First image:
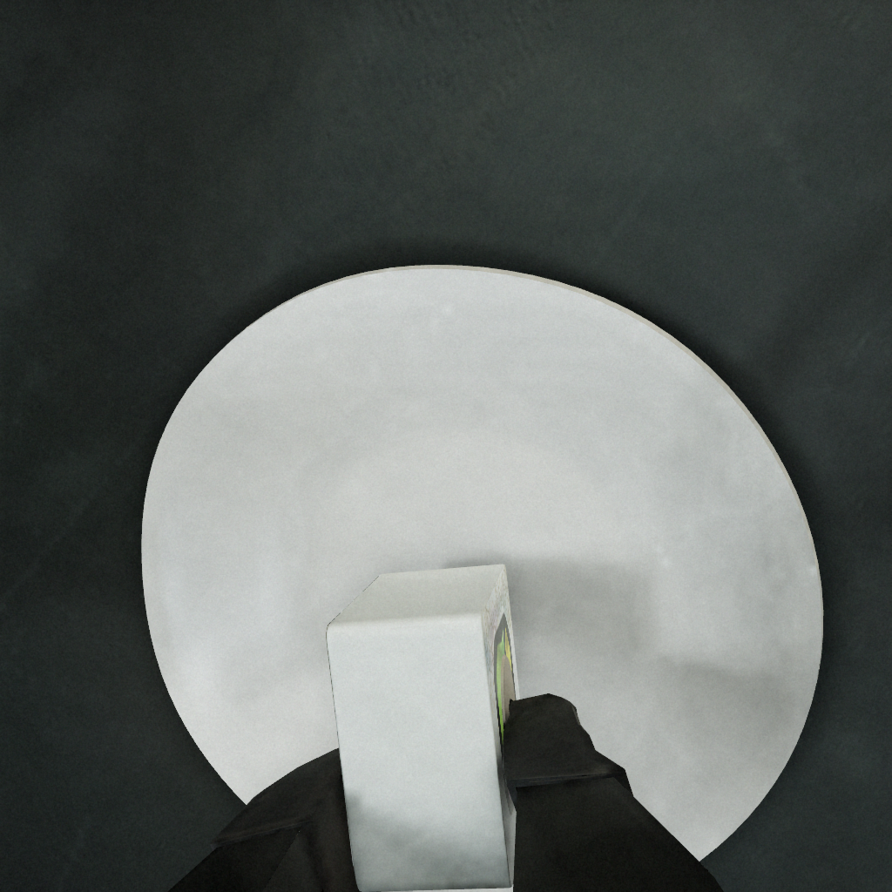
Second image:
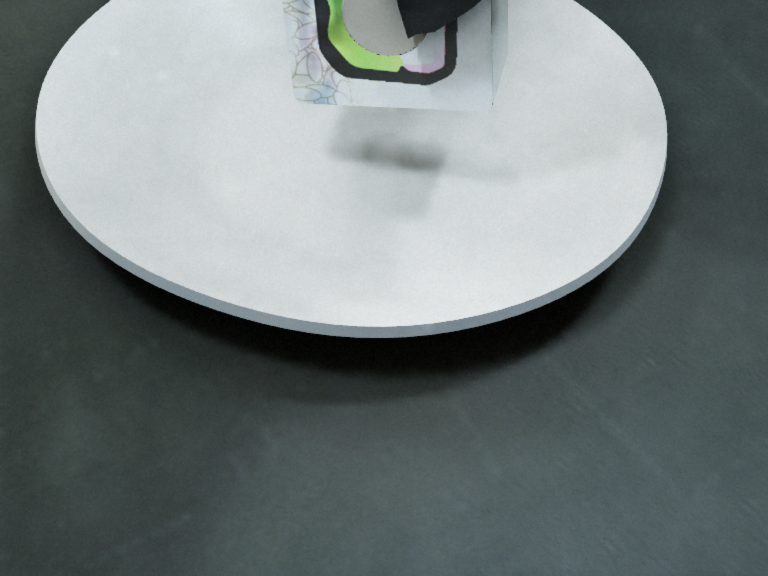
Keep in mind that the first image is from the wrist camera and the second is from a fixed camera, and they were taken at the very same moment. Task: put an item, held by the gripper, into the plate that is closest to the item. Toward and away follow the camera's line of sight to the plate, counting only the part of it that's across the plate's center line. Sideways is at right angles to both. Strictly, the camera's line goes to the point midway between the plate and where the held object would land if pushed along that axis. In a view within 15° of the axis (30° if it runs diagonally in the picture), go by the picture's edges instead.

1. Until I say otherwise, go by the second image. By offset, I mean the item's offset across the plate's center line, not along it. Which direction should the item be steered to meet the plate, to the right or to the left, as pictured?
It should be steered to the left.
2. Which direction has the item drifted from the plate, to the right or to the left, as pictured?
It has drifted to the right.
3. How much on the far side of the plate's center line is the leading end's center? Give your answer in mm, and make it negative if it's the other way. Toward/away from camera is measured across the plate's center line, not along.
-0.4
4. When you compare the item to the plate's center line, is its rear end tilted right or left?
left
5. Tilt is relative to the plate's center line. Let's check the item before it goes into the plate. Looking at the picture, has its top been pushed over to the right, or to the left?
Left
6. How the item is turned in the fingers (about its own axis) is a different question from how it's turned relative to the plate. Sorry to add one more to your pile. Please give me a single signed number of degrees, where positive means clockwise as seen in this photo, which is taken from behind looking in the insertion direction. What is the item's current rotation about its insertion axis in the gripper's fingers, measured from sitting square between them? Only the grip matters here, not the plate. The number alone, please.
9
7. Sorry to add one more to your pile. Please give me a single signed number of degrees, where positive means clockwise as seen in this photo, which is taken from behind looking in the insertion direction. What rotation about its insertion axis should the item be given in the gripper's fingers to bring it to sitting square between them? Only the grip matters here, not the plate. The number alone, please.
-9
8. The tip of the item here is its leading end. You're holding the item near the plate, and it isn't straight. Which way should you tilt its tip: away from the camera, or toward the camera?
away
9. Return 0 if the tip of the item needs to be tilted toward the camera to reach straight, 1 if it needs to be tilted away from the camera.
1
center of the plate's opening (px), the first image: (449, 616)
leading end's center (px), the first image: (455, 675)
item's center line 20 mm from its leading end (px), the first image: (437, 715)
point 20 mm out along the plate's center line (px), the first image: (418, 668)
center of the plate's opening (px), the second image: (357, 98)
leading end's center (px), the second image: (403, 80)
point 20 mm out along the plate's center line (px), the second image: (362, 10)
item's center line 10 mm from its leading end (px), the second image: (400, 32)
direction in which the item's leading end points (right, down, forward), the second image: [0.07, 0.80, 0.60]
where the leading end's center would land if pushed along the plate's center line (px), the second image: (401, 103)
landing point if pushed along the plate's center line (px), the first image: (462, 661)
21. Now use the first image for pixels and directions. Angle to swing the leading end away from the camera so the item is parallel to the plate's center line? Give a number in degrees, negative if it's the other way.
-11
